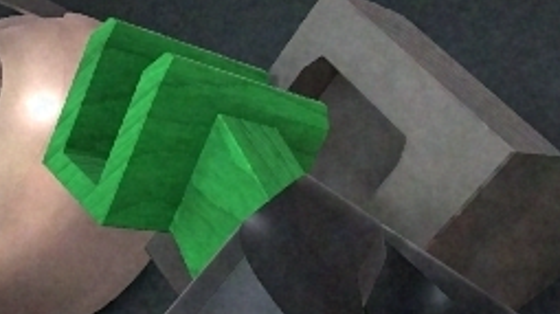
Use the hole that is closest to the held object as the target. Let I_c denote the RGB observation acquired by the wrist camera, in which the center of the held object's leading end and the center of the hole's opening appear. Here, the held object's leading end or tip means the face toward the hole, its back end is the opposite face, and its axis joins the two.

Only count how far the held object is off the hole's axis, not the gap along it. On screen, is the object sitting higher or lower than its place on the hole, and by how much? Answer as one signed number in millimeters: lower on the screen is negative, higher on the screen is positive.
+1.0 mm
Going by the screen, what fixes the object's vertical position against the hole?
Bring it lower
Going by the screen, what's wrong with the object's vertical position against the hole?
It's high
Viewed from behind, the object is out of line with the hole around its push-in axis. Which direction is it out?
Counterclockwise
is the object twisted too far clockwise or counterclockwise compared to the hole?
counterclockwise
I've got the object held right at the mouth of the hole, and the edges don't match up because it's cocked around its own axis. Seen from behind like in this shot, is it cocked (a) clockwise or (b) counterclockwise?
b
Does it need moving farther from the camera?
No.
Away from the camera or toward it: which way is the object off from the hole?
away
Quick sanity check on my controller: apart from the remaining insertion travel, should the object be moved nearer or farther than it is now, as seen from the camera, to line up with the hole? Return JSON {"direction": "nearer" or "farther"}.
{"direction": "nearer"}
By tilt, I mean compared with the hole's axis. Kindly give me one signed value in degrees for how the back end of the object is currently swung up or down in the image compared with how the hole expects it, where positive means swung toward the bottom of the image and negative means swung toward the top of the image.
-7.2°
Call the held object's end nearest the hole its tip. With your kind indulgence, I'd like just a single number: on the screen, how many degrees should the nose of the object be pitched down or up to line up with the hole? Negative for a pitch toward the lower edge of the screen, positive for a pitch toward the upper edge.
+7.2°
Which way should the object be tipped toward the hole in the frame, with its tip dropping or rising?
rising
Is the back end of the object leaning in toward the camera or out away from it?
away
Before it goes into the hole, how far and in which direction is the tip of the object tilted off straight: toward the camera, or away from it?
8.3° toward the camera
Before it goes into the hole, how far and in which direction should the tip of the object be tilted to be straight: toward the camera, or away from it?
8.3° away from the camera
